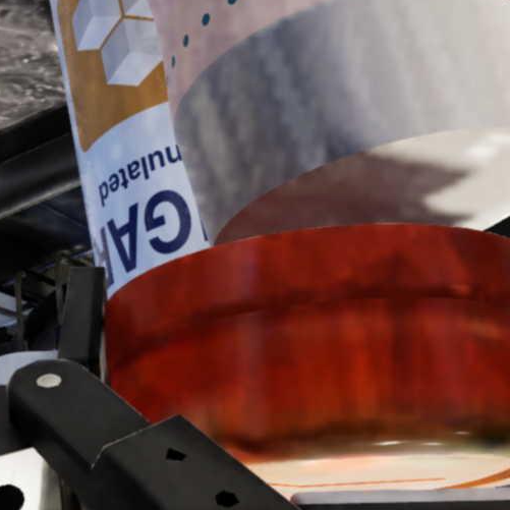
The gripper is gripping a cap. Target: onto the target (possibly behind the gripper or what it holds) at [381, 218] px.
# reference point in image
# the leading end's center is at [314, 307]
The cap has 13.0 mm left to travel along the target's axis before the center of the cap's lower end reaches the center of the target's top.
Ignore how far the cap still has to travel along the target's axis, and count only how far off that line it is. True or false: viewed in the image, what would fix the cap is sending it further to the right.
True
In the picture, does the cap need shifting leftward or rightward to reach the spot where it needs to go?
It needs shifting rightward.
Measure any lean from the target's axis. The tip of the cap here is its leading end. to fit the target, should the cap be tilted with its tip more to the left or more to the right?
left
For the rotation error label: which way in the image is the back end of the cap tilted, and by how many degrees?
Left, 7°
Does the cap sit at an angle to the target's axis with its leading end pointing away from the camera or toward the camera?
Away
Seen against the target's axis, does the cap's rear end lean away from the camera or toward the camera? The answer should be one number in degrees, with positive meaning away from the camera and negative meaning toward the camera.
-3
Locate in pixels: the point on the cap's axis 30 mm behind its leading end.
[338, 481]
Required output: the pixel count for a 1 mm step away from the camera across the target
1.8
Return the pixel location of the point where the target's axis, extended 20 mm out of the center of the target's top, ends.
[415, 324]
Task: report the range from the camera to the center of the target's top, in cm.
16.3 cm
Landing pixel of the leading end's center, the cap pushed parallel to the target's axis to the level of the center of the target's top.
[295, 240]
